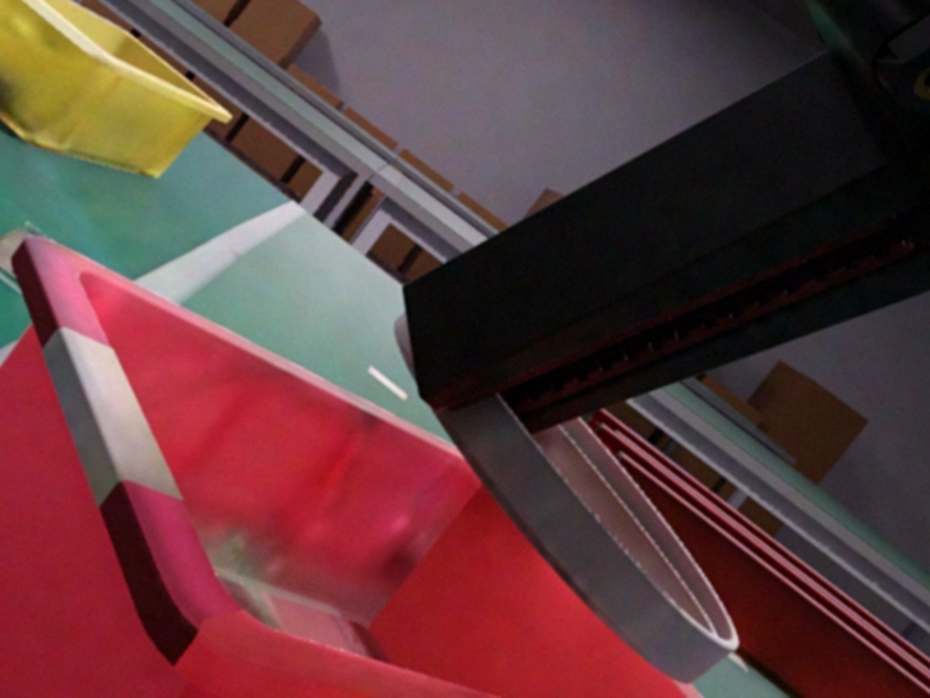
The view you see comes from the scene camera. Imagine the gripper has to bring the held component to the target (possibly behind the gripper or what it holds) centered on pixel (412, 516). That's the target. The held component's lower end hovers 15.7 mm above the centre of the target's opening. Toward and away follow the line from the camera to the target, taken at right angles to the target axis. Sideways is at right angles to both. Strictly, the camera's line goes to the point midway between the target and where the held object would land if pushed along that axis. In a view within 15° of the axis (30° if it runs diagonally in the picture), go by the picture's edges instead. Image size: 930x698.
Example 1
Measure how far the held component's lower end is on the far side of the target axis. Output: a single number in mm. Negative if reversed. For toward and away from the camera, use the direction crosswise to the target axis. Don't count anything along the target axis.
+8
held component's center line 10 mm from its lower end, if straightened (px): (556, 445)
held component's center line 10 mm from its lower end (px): (565, 453)
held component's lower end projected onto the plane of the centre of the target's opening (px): (472, 554)
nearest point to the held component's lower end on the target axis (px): (464, 449)

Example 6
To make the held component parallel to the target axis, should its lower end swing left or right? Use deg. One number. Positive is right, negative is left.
+11.2

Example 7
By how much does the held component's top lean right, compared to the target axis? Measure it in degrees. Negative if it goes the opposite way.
+11.2
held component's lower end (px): (523, 488)
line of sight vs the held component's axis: 80.8°
